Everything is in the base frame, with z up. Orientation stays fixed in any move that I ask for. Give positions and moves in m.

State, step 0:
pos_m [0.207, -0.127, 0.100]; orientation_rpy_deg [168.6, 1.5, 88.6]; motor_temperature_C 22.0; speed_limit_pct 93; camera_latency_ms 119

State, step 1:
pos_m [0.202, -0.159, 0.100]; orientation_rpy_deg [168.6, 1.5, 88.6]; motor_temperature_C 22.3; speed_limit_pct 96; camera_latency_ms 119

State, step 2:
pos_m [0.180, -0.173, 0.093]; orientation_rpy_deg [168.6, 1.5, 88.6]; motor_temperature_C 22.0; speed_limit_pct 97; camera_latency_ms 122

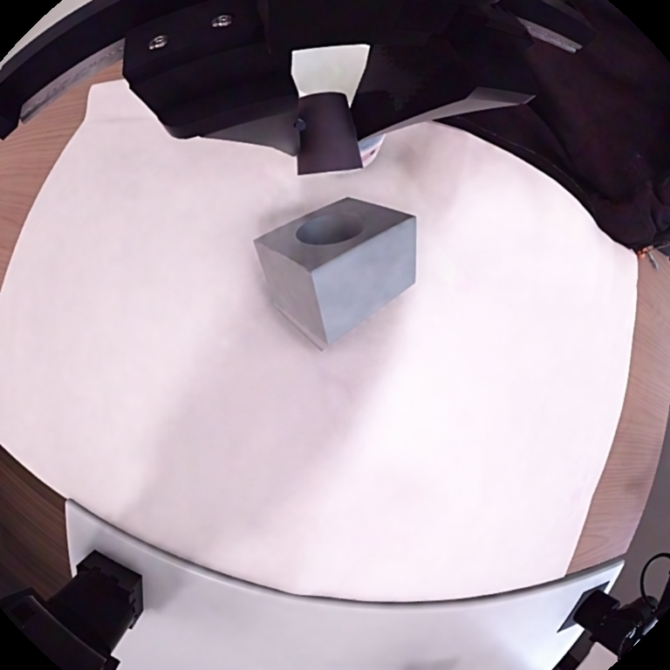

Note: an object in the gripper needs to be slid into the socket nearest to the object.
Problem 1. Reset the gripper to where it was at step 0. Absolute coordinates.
[0.207, -0.127, 0.100]
